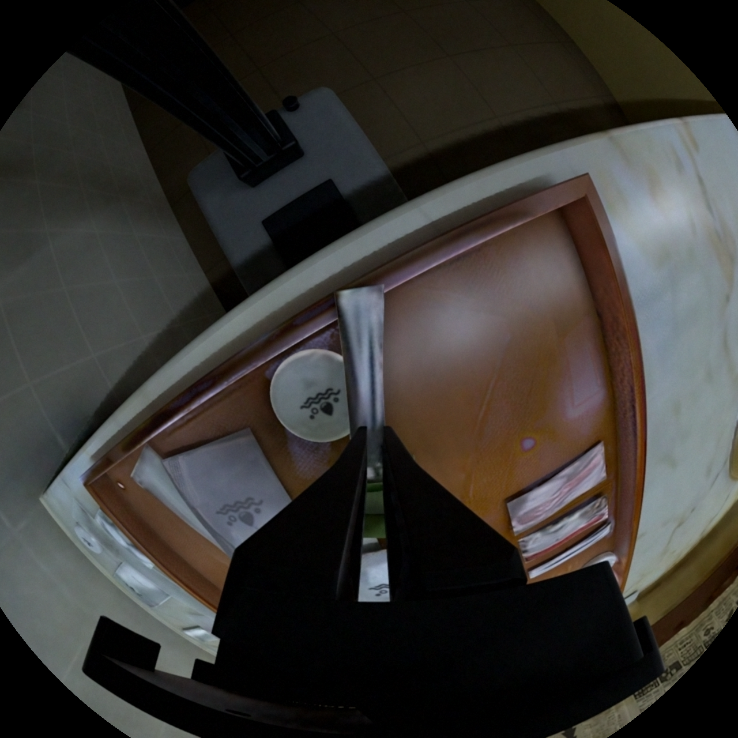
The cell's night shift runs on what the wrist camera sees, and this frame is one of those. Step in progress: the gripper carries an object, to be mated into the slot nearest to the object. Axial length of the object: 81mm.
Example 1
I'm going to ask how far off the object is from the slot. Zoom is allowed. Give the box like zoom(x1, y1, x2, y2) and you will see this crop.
zoom(290, 330, 470, 510)
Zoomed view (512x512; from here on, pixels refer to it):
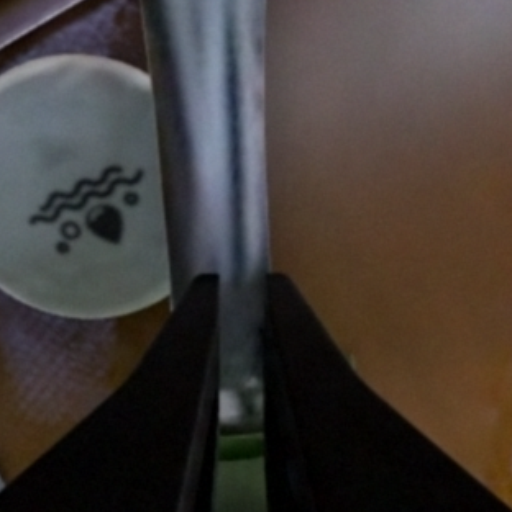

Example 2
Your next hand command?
Shift the object 2.1 mm toward the camera. Then push it straight in.

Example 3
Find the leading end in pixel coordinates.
(231, 440)

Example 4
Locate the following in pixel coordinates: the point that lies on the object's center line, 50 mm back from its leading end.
(211, 125)

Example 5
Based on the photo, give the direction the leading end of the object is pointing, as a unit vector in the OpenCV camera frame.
[0.05, 0.95, 0.30]

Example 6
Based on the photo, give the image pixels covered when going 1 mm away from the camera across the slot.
4.2

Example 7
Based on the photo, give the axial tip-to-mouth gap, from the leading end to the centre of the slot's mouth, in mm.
0.2 mm

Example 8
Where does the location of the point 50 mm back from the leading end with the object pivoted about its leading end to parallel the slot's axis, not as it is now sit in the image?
(213, 125)

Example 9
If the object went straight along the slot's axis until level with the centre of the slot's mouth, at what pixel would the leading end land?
(231, 440)
